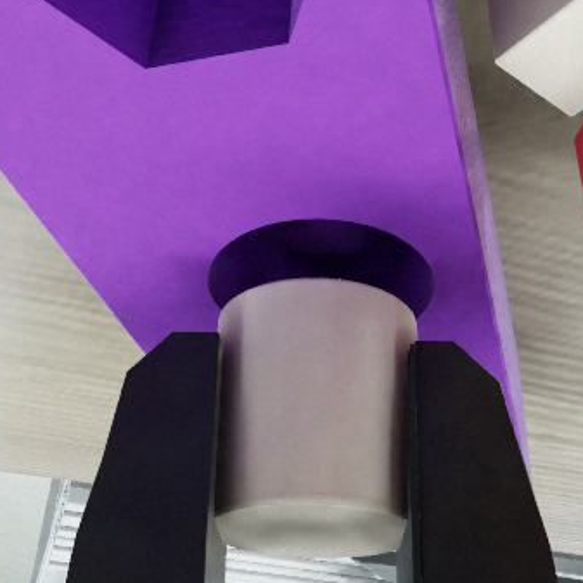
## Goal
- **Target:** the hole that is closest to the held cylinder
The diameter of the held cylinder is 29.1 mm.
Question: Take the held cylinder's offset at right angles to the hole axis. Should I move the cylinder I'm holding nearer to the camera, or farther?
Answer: I should move it nearer.
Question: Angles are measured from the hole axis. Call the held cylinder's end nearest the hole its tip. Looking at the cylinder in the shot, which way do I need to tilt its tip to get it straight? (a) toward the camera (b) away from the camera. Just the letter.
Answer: b
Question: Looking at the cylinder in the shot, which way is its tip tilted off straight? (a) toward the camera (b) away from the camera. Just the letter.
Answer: a
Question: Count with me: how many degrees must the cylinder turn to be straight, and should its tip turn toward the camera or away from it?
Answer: 5 degrees, away from the camera.
